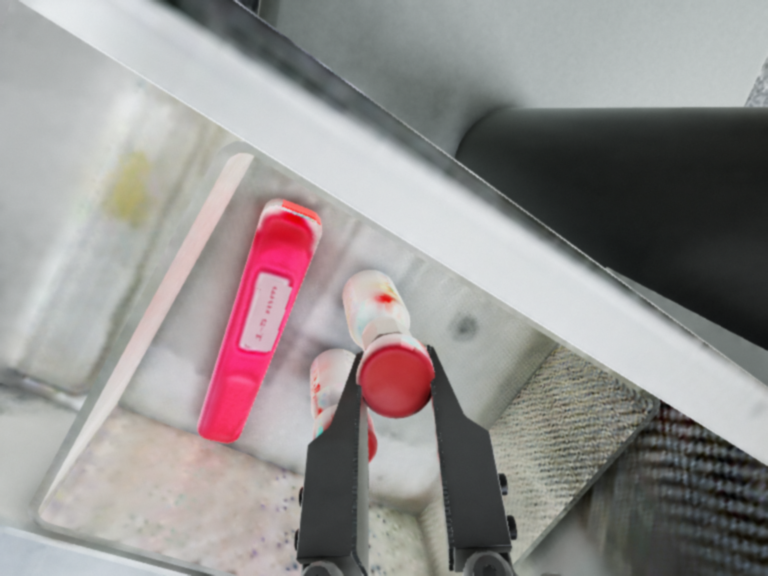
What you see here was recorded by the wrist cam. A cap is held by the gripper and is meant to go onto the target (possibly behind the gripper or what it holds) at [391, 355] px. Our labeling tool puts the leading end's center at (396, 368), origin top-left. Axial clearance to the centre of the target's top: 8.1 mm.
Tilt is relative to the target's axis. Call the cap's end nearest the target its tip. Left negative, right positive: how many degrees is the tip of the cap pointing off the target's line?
7°
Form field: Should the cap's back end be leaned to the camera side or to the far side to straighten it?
The back end should be leaned 18° to the far side.
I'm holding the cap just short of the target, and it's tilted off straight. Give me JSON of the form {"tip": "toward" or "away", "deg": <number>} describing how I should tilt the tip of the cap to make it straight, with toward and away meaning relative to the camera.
{"tip": "toward", "deg": 18}
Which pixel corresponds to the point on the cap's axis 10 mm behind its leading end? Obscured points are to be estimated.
(395, 378)
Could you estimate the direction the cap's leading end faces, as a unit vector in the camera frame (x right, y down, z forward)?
[0.05, -0.12, 0.99]
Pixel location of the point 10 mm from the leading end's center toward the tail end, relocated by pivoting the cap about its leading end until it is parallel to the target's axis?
(403, 386)
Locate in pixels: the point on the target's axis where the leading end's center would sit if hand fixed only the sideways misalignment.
(395, 368)
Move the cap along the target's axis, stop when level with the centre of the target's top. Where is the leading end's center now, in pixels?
(392, 355)
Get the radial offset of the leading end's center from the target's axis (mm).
0 mm
